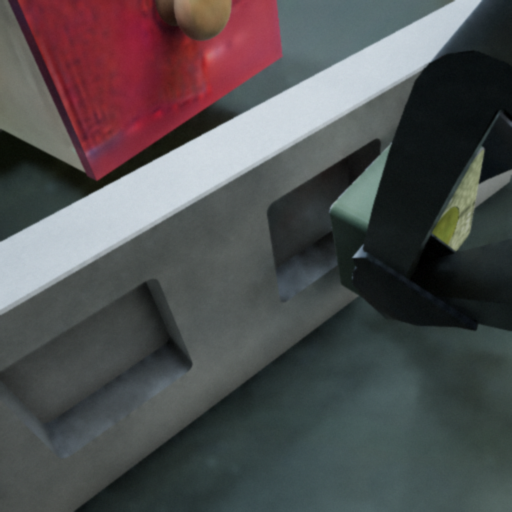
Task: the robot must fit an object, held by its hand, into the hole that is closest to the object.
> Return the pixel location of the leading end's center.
[375, 207]
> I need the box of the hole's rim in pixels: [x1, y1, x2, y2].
[265, 134, 381, 305]
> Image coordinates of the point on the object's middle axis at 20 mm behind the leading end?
[438, 237]
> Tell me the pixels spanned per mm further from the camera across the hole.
1.9
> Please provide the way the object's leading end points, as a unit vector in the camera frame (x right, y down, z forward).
[-0.72, -0.46, 0.53]
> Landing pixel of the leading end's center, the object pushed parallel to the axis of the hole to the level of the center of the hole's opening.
[361, 198]
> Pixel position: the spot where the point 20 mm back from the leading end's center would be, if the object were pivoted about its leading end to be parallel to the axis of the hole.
[431, 242]
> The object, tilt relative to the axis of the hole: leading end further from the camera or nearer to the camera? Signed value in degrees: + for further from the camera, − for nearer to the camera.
-6
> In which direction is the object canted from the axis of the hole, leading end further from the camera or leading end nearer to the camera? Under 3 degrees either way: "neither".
nearer
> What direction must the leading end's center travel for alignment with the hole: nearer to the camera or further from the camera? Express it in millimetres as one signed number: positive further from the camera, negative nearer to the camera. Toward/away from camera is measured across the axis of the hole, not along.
-7.0
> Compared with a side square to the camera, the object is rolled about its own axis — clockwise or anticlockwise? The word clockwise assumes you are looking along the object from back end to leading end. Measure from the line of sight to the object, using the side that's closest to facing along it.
clockwise
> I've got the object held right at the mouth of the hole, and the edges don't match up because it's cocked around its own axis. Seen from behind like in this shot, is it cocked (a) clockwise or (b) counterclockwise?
b
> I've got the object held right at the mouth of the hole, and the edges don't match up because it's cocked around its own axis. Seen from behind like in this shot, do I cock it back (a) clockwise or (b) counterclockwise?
a
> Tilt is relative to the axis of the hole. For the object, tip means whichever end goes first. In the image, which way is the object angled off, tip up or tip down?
Tip down
